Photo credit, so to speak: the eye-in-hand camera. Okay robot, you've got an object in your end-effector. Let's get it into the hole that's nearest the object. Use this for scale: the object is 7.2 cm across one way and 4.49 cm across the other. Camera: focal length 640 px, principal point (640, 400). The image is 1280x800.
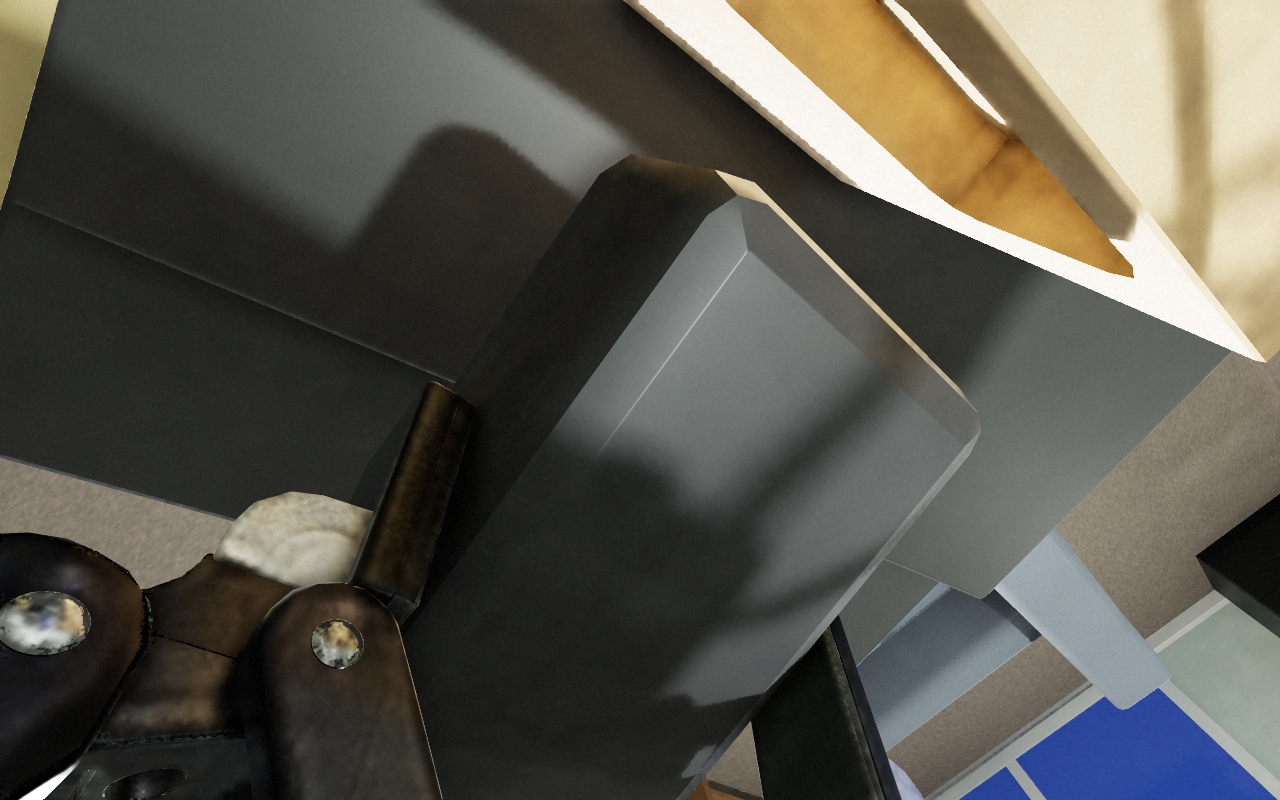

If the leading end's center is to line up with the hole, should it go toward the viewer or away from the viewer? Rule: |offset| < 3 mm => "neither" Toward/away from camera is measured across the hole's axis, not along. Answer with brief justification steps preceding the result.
Leading end at (815, 278), hole at (922, 130)
Gap along the axis ≈ 27.2 mm
Pushed straight in, it lands at (925, 131)
Its miss has a component of 0.7 px toward the viewer
Scale that way ≈ 1.7 px/mm
Offset = 0.7 / 1.7 = 0.4 mm
=> neither

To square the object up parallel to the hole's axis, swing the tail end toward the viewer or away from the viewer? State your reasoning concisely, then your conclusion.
Leading end at (815, 278)
50 mm back along its center line: (640, 510)
If it were straight, that would be at (651, 497)
The difference has a component of 21.7 px toward the viewer
At about 2.28 px/mm, that's 21.7 / 2.28 = 9.5 mm
Its tail end leans asin(9.5 / 50) = 11° that way, so its leading end points away from the viewer
=> away

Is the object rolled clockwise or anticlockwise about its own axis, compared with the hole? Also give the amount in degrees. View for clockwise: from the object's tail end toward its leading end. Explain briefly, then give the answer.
Across its leading end, its midline runs from (686, 155) to (909, 368)
Matched to the hole, that would run from (686, 155) to (909, 368)
So it's rolled about 0°
=> 0°
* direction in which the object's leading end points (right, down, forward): [0.59, -0.80, -0.12]
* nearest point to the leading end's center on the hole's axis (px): (812, 277)
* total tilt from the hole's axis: 11°
